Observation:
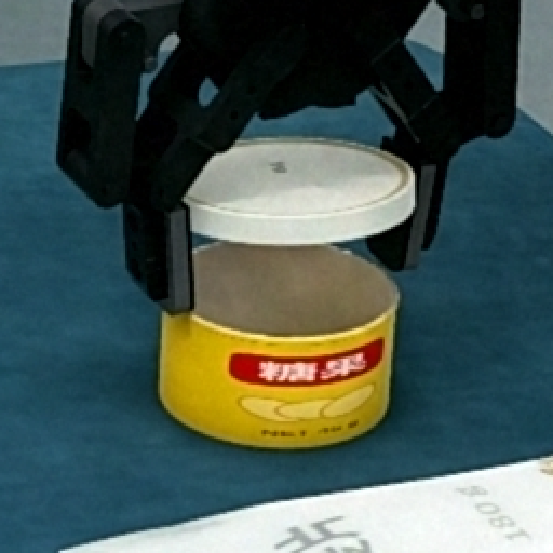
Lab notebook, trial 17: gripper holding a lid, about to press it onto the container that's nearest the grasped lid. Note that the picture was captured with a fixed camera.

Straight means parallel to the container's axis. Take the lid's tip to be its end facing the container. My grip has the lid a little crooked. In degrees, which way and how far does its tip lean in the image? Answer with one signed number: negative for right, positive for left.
-4°
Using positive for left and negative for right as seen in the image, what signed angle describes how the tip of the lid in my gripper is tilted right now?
-4°
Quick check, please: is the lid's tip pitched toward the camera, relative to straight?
Yes
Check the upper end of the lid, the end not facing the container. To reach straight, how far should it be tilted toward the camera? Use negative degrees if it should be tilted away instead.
6°
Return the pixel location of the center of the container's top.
(280, 286)
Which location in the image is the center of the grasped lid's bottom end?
(288, 204)
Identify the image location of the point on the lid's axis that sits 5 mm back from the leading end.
(288, 188)
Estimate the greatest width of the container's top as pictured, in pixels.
237
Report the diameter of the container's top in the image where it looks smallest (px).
102
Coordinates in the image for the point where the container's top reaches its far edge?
(283, 236)
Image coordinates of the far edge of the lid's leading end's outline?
(292, 165)
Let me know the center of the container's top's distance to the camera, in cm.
130.8 cm
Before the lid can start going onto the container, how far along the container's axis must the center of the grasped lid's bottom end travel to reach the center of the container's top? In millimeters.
27.9 mm
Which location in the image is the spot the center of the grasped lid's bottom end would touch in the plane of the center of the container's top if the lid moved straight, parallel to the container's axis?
(283, 287)
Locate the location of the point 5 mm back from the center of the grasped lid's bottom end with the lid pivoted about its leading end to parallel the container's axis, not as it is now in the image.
(289, 188)
